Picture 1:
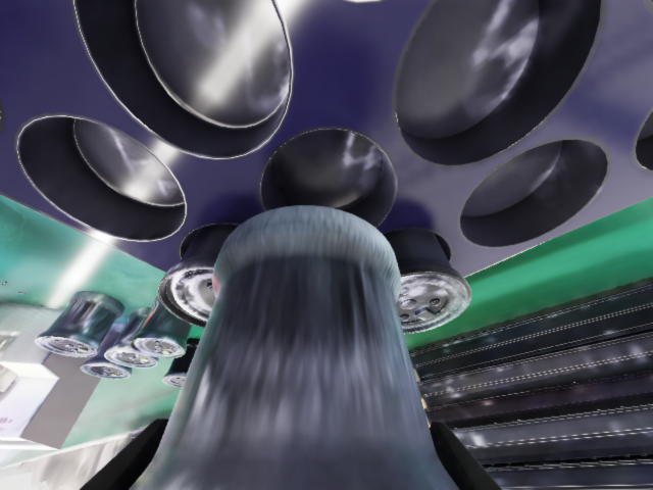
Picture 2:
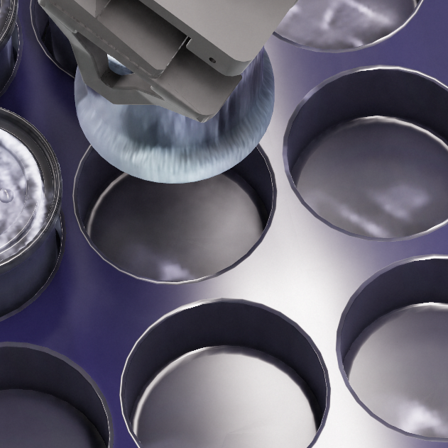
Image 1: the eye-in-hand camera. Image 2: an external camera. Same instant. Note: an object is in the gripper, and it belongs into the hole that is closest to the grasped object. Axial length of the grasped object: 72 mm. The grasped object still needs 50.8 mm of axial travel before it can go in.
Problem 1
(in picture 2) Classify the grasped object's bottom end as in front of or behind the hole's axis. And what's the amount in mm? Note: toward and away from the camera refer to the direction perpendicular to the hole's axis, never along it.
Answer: Behind, 9 mm
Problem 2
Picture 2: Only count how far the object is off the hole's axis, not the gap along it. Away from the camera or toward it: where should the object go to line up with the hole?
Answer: Toward it
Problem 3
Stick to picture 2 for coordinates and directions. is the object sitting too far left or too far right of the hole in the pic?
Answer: too far right
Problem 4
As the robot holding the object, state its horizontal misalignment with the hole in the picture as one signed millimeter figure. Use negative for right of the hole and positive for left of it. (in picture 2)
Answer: -1 mm
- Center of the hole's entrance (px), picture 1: (327, 197)
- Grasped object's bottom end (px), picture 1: (309, 273)
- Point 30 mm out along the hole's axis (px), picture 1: (328, 233)
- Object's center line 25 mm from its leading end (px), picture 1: (306, 330)
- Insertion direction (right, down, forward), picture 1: [-0.01, -0.70, 0.71]
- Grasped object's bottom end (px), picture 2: (175, 99)
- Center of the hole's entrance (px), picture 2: (175, 193)
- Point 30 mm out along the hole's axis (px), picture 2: (173, 151)
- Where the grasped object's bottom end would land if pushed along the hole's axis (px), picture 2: (178, 172)
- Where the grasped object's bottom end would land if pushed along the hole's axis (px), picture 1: (312, 202)
